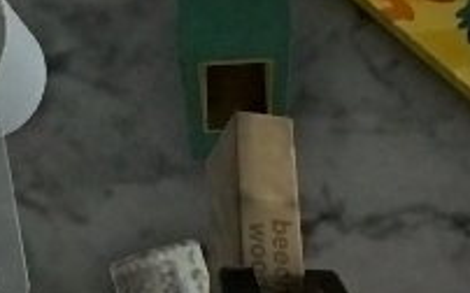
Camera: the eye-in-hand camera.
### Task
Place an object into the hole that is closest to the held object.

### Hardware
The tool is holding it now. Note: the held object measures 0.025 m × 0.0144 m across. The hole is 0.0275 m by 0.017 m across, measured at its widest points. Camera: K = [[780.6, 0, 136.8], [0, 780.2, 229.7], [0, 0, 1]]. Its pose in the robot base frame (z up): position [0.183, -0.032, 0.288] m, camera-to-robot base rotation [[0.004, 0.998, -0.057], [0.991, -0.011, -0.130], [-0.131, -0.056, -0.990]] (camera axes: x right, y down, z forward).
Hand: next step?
Swing the object's back end 4 degrees toward the viewer, pivoting on its leading end. Twist it 19 degrees anticlockwise, as seen from its back end. Shift the object 2.3 mm to the left and 4.1 mm away from the viewer. Then guide it straight in.
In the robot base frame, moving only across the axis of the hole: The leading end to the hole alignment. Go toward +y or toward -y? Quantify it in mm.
-y, 2.2 mm
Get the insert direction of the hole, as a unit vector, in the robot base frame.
[-0.91, -0.02, -0.42]
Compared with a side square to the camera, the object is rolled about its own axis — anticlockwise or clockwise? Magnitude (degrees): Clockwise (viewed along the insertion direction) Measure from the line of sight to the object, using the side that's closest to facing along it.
clockwise, 20 degrees
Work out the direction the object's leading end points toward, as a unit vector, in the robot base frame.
[-0.93, -0.03, -0.36]
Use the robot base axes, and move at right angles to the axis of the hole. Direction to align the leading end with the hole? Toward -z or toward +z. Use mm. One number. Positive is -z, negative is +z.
3.7
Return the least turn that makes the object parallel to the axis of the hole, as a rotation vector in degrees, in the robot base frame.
[0, -4, 0]
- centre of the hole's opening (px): (236, 98)
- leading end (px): (246, 139)
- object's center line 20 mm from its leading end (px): (250, 211)
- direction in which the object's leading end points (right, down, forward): [0.02, -0.91, 0.42]
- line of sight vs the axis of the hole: 52 degrees
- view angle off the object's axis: 59 degrees
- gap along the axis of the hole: 16.3 mm
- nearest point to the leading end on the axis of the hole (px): (238, 149)
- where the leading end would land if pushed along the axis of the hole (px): (244, 87)
